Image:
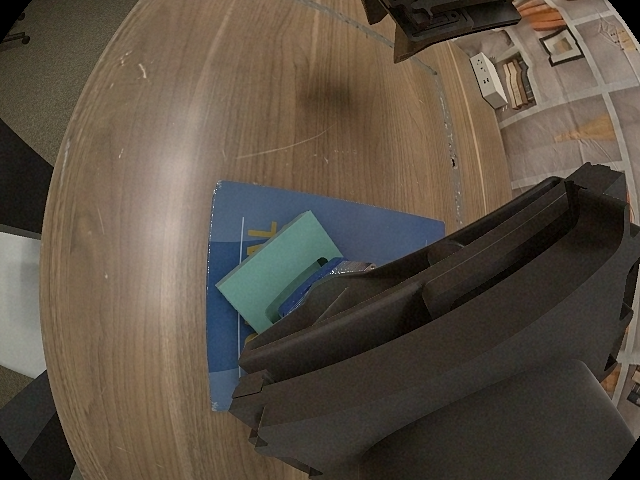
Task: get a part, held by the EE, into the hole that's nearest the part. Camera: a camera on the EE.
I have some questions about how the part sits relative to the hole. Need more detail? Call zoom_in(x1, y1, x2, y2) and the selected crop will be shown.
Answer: zoom_in(210, 210, 390, 390)
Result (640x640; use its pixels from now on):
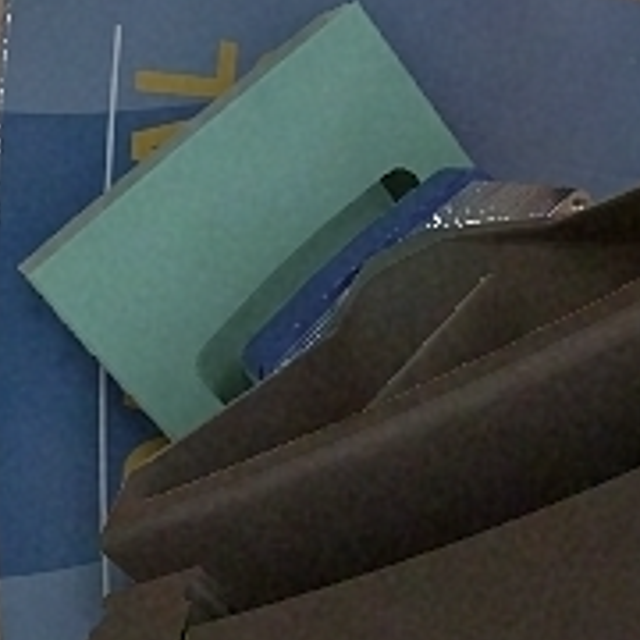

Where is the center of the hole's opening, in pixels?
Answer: [345, 313]

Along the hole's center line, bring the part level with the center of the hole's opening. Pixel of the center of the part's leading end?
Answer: [359, 299]

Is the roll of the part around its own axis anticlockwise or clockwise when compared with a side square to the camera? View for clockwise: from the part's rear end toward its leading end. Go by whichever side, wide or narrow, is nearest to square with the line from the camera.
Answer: Clockwise

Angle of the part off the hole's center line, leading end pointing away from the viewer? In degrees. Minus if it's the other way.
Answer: 0

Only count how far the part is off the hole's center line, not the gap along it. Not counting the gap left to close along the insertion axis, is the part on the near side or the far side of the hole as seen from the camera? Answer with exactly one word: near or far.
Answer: far

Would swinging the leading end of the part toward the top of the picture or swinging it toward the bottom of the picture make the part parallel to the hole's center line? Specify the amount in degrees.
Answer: 4° down

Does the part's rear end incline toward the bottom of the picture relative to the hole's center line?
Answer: Yes

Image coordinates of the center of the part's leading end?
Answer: [381, 304]
